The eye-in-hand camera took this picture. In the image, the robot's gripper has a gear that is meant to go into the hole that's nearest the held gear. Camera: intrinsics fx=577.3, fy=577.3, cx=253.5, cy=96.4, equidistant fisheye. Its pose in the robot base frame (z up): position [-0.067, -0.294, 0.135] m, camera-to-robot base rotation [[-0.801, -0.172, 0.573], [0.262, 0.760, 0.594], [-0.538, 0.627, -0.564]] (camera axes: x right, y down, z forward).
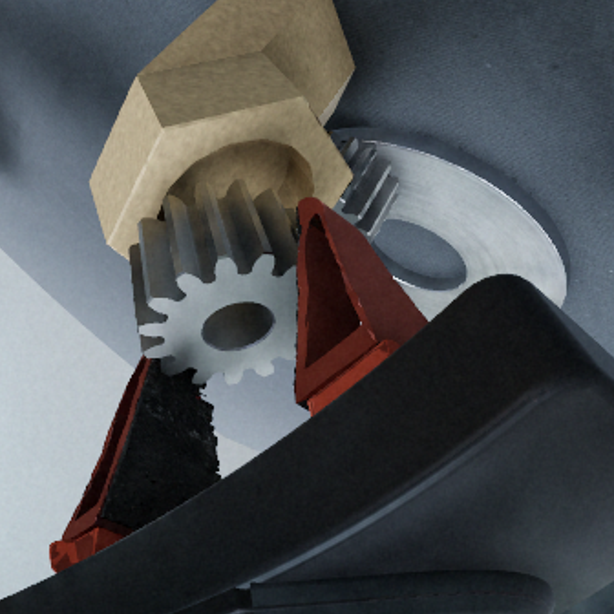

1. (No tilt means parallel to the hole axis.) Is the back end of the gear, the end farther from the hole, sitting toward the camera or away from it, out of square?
Toward the camera
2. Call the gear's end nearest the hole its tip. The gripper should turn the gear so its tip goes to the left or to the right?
So the tip goes to the left.
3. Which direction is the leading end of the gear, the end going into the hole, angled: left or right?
right
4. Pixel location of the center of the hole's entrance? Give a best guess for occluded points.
[238, 210]
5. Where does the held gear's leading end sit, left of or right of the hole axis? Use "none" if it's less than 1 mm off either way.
left
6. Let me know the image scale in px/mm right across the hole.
3.9
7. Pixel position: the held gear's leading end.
[216, 250]
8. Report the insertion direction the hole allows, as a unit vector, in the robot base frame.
[0.84, 0.00, -0.54]
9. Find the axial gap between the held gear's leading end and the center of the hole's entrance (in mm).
9
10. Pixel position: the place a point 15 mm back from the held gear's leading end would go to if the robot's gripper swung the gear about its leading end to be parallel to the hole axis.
[239, 294]
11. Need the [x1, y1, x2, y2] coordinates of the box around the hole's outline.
[156, 140, 314, 271]
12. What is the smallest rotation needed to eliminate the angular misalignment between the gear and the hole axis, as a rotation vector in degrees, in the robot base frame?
[-4, -8, -6]
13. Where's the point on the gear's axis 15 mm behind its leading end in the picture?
[228, 293]
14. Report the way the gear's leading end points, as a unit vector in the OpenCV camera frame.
[-0.23, -0.44, 0.87]
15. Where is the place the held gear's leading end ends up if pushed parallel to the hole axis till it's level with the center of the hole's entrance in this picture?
[203, 225]
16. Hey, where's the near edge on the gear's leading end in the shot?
[181, 187]
